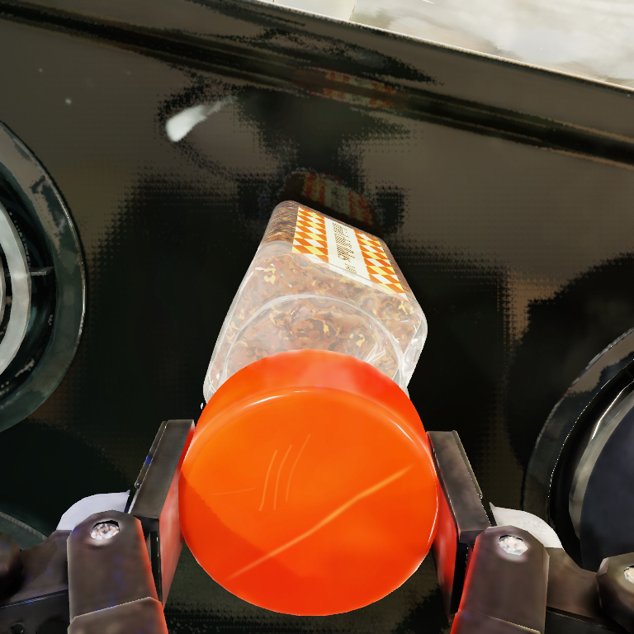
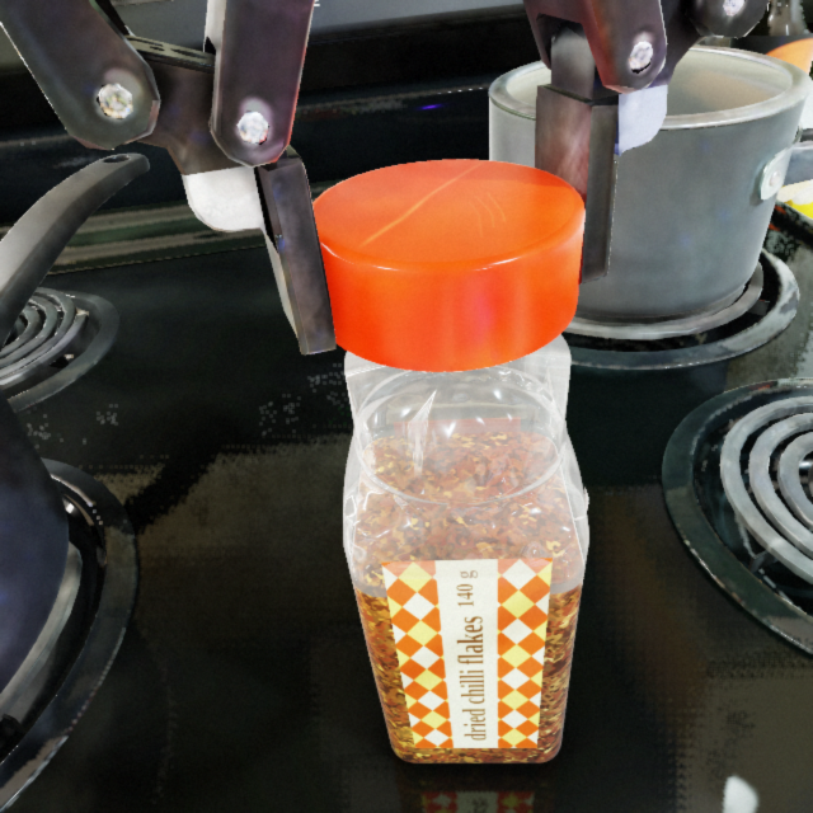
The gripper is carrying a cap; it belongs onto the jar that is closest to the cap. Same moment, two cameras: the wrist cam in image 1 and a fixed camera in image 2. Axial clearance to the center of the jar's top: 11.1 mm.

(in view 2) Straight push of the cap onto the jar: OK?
Not yet. Shift the cap 1.7 mm right and 4.8 mm toward the camera. Then slide it straight on.
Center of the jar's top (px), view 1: x=312, y=416
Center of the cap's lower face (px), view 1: x=309, y=457
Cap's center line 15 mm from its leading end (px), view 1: x=308, y=493
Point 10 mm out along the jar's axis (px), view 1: x=311, y=436
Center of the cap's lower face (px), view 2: x=446, y=299
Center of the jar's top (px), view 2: x=455, y=353
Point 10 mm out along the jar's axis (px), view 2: x=454, y=314
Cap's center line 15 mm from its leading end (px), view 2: x=443, y=235
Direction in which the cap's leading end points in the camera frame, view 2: [0.07, 0.78, 0.63]
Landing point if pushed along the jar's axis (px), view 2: x=447, y=342
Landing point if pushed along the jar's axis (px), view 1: x=310, y=434

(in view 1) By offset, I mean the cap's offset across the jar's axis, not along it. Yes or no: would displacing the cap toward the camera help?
Yes

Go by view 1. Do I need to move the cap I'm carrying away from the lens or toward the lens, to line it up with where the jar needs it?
I need to move it toward the lens.

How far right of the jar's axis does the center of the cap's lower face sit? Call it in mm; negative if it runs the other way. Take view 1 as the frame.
-0.2
